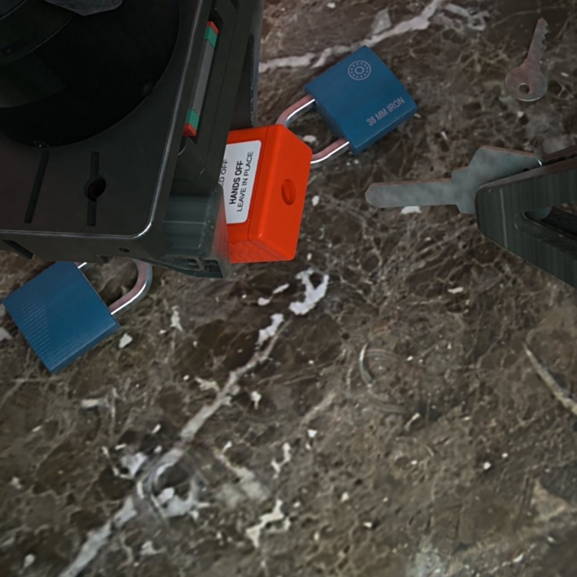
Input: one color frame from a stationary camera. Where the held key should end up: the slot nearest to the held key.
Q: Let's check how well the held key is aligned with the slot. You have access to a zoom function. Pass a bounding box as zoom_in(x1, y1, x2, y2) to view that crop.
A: zoom_in(270, 110, 500, 340)
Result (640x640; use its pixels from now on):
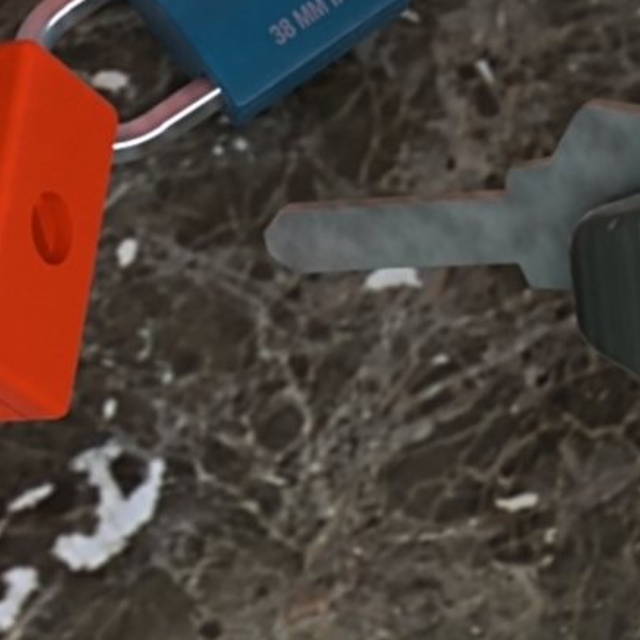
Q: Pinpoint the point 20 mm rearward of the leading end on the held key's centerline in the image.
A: [437, 229]
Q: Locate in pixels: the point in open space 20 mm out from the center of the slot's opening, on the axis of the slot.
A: [205, 213]
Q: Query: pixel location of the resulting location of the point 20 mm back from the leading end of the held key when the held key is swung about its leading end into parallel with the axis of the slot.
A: [441, 224]
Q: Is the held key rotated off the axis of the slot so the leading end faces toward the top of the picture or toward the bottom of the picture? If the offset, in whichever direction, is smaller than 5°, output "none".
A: none
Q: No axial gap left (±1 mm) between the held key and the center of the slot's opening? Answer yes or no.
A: no
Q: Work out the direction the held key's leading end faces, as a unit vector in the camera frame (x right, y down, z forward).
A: [-0.80, -0.01, 0.60]
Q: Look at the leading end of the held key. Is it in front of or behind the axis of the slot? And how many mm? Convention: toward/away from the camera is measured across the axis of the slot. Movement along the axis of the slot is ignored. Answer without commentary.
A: 2 mm in front
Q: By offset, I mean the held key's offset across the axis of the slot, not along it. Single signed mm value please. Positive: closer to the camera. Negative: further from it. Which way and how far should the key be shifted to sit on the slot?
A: -2
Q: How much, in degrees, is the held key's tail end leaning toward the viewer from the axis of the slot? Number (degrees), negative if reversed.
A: 2.9
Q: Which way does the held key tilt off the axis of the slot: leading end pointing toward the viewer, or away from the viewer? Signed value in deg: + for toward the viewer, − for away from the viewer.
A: -2.9
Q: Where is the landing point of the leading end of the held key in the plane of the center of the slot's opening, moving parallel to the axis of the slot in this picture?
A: [46, 259]
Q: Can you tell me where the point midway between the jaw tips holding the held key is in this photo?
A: [596, 261]
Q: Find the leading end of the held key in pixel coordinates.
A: [269, 239]
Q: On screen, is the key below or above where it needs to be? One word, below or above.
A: below
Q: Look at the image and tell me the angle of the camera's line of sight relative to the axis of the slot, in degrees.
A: 56.6
